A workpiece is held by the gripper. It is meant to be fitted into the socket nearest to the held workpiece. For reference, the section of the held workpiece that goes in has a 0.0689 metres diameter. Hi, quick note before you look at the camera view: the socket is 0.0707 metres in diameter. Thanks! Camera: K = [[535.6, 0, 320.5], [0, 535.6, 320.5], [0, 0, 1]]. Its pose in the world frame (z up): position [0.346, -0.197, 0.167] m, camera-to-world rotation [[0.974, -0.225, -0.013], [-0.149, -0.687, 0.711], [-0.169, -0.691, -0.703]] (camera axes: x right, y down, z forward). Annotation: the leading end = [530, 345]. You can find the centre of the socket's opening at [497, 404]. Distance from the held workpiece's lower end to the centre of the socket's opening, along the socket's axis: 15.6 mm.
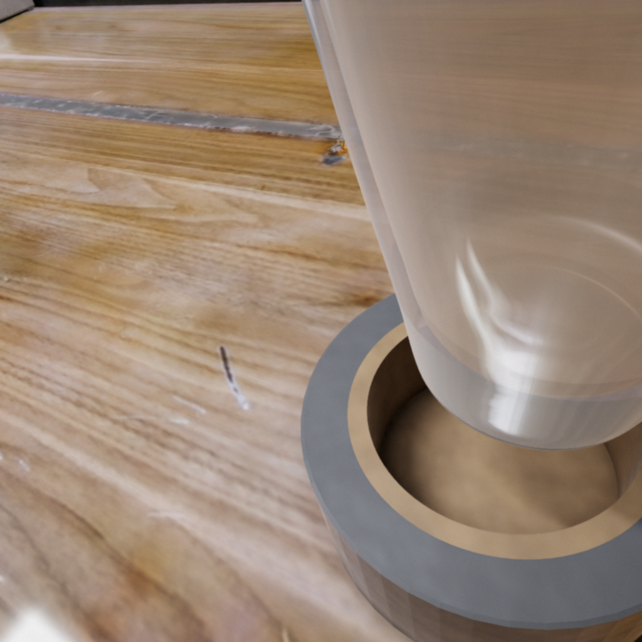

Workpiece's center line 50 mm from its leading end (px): [574, 187]
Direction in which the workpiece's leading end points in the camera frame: [0.14, 0.62, 0.77]
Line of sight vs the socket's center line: 36°
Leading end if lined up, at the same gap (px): [501, 367]
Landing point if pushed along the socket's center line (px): [524, 382]
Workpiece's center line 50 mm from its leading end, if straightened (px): [558, 172]

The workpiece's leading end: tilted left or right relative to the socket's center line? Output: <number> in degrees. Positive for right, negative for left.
-3

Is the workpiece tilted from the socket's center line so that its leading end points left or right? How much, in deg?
Left, 3°

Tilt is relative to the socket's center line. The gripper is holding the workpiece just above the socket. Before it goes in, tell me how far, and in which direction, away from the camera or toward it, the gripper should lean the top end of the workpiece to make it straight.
5 degrees, away from the camera

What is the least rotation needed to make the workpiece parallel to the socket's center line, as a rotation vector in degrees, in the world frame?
[-6, -1, 0]

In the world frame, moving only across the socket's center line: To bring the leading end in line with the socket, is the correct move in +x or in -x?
-x

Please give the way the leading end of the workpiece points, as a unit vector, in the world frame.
[-0.01, 0.11, -0.99]

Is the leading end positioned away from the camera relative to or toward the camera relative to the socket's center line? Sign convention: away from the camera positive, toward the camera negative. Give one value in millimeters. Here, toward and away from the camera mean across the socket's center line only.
+8.7

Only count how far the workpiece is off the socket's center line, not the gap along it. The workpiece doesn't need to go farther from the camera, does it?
No, it doesn't.
